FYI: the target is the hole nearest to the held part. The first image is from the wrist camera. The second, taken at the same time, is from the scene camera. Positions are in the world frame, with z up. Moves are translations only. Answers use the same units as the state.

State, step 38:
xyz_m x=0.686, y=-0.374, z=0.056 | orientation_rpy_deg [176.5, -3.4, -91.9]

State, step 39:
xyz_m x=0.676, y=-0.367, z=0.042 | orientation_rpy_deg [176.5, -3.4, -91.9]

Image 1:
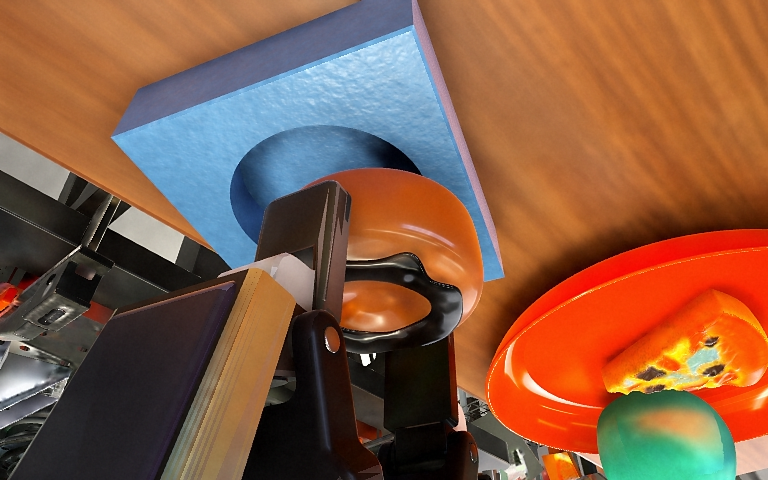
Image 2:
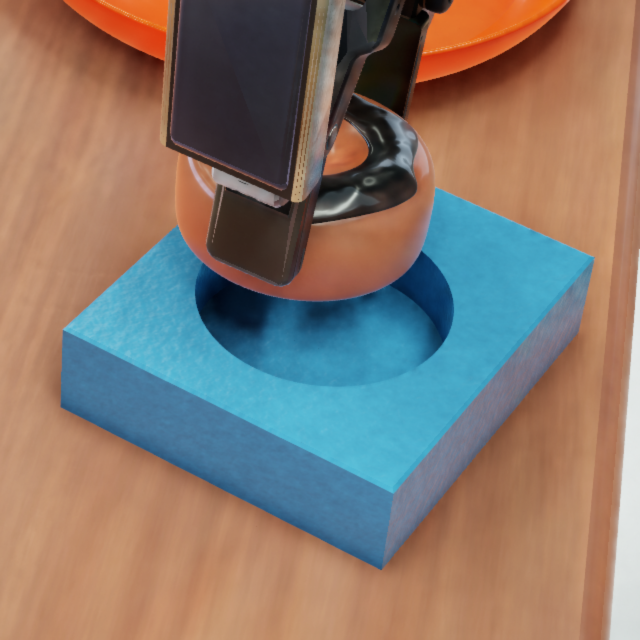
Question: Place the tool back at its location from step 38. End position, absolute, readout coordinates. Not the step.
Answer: x=0.686, y=-0.374, z=0.056
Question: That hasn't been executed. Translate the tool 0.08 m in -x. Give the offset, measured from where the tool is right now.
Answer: x=-0.080, y=0.000, z=0.000
